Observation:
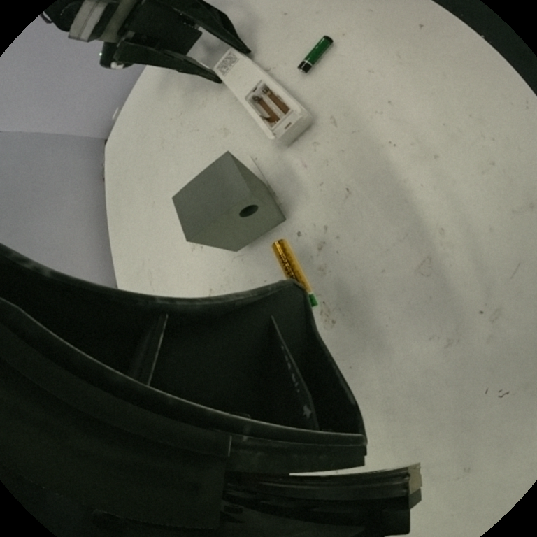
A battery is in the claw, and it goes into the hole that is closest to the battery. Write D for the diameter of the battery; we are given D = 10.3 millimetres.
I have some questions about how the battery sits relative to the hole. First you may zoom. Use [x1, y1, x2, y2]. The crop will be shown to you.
[210, 170, 360, 320]
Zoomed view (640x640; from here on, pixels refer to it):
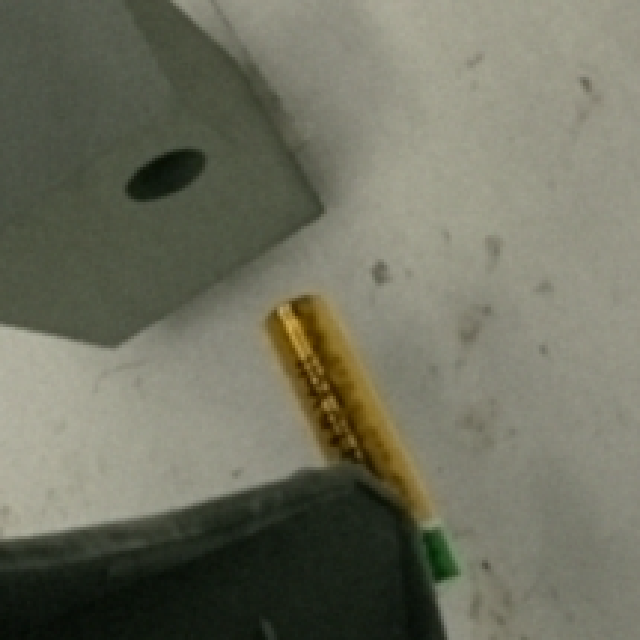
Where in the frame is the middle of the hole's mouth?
(166, 175)
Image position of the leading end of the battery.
(294, 314)
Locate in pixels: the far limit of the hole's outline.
(176, 192)
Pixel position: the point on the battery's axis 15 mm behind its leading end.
(338, 405)
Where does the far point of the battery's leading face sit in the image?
(300, 328)
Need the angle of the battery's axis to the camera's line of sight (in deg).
63.5
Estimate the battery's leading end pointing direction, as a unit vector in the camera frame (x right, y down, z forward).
[-0.37, -0.85, 0.38]
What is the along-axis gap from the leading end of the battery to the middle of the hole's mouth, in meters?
0.0276
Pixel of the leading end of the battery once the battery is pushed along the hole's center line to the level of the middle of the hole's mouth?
(210, 156)
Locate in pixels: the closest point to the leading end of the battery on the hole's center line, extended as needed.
(247, 335)
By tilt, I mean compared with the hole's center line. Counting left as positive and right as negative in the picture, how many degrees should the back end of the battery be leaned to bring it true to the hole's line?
-1.6°
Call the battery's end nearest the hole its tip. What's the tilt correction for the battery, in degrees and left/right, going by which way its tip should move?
1.6° left
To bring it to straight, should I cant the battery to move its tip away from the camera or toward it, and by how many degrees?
Tip toward the camera, 9.5°
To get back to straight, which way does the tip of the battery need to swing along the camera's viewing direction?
Toward the camera
